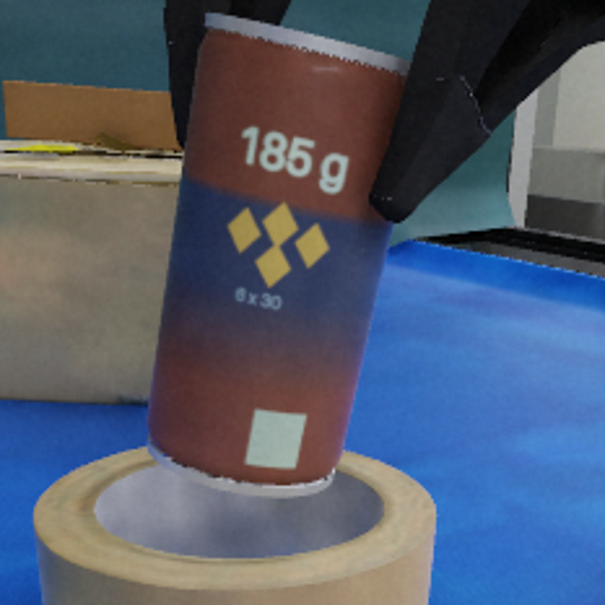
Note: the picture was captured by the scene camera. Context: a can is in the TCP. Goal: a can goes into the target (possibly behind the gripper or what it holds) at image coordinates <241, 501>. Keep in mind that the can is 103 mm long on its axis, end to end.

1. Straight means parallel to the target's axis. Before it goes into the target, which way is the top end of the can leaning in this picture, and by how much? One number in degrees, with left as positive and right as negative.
-10.0°
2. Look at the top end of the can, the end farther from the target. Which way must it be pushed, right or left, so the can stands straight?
Left
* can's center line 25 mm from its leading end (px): (257, 369)
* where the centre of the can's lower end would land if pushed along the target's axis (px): (241, 500)
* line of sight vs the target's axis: 68.1°
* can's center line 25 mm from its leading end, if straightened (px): (240, 367)
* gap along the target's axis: 11.9 mm
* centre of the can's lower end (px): (241, 459)
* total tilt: 10.0°
